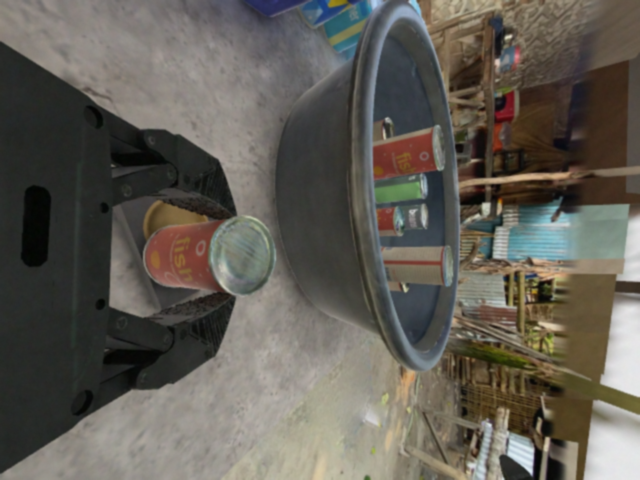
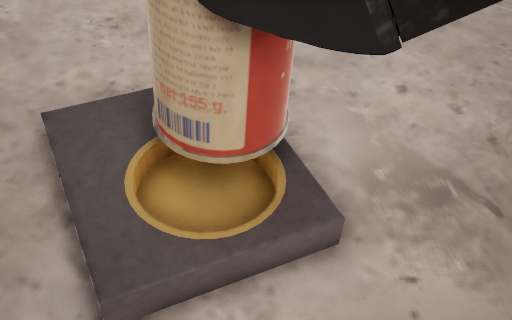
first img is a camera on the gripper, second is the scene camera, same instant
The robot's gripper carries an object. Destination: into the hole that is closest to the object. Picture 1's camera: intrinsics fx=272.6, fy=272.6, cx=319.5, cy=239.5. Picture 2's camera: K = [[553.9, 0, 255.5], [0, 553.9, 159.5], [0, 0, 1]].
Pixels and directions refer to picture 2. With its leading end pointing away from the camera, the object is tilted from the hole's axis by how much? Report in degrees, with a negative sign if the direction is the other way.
0
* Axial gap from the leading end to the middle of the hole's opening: 7.8 mm
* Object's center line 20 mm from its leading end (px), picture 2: (221, 73)

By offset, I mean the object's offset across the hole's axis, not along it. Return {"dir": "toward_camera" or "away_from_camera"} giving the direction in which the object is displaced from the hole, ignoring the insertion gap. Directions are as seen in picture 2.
{"dir": "away_from_camera"}

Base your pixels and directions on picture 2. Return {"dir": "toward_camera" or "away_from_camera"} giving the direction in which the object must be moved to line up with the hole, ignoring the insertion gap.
{"dir": "toward_camera"}
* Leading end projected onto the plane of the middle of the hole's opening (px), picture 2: (220, 132)
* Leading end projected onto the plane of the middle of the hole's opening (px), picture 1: (172, 255)
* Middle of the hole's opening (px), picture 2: (206, 175)

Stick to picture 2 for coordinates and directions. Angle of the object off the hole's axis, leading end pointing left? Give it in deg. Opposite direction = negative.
1
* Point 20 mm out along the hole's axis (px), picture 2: (205, 133)
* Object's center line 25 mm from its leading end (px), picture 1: (193, 255)
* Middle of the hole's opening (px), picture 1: (179, 228)
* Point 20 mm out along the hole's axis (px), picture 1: (192, 227)
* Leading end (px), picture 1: (177, 255)
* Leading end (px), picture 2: (220, 117)
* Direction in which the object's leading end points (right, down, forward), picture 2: [-0.06, 0.72, 0.69]

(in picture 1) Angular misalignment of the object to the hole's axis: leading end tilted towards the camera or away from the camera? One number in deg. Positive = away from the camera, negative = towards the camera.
1
